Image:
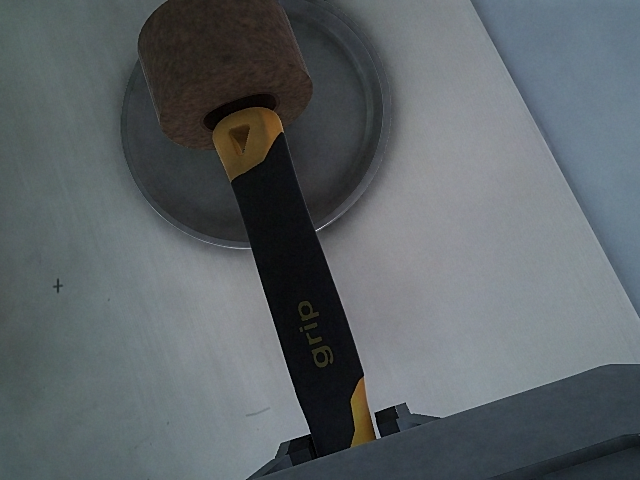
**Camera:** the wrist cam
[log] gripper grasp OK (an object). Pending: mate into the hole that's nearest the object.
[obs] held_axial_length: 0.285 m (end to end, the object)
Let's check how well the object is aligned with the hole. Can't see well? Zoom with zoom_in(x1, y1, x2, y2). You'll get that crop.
zoom_in(100, 30, 440, 370)
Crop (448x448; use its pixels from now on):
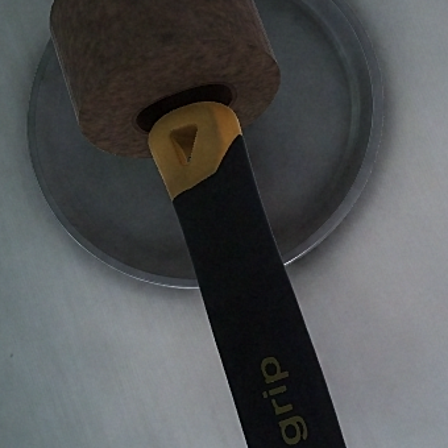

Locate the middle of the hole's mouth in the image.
[185, 109]

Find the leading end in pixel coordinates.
[188, 117]

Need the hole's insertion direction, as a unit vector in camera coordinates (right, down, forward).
[-0.33, -0.93, 0.13]

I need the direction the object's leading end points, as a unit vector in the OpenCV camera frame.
[-0.31, -0.92, 0.25]

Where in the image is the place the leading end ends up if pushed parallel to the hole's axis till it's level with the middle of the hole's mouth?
[183, 103]

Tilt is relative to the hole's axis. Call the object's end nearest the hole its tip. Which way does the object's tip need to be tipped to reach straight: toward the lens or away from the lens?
Toward the lens, by 7°.

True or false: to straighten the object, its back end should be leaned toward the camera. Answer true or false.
false

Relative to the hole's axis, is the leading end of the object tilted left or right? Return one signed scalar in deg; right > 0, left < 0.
1

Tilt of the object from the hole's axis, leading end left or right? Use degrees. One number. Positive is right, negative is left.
1

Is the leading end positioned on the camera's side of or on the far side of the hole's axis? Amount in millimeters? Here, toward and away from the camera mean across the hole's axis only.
camera's side, 5.0 mm

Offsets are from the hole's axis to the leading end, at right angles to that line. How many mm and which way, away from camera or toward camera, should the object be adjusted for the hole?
5.0 mm away from the camera.
